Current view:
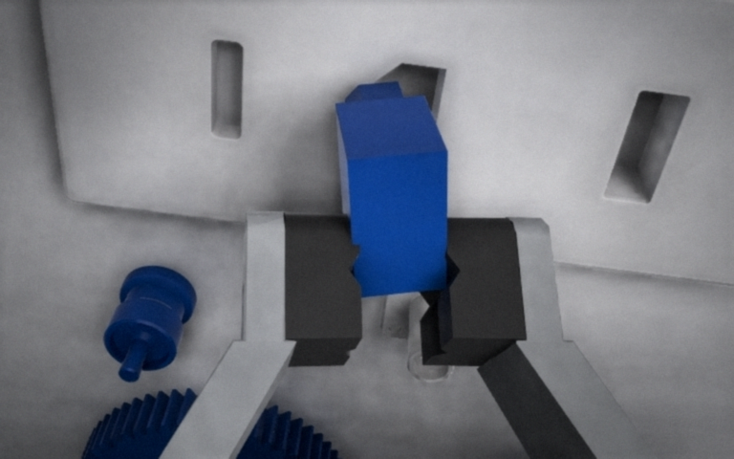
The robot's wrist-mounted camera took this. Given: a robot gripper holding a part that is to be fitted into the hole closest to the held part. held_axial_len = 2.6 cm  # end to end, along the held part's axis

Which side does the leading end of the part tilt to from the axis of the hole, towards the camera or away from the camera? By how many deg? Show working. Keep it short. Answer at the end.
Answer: Leading end at (373, 133)
20 mm back along its center line: (392, 201)
If it were straight, that would be at (364, 212)
The difference has a component of 11.1 px towards the camera
At about 6.07 px/mm, that's 11.1 / 6.07 = 1.8 mm
Its rear end leans asin(1.8 / 20) = 5° that way, so its leading end points away from the camera
Final answer: Away, 5°
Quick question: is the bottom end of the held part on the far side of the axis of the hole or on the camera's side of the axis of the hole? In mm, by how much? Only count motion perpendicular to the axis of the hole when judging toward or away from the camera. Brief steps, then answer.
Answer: Leading end at (373, 133), hole at (403, 120)
Gap along the axis ≈ 2.1 mm
Pushed straight in, it lands at (374, 126)
Its miss has a component of 9.1 px away from the camera
Scale that way ≈ 5.66 px/mm
Offset = 9.1 / 5.66 = 1.6 mm
Final answer: Far side, 1.6 mm
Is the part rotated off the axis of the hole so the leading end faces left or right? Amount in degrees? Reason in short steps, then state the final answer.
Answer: Leading end at (373, 133)
20 mm back along its center line: (392, 201)
If it were straight, that would be at (364, 212)
The difference has a component of 26.7 px right
At about 7.53 px/mm, that's 26.7 / 7.53 = 3.5 mm
Its rear end leans asin(3.5 / 20) = 10° that way, so its leading end points left
Final answer: Left, 10°
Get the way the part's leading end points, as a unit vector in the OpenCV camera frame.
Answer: [-0.12, -0.54, 0.83]
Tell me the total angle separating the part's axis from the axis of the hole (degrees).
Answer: 12°
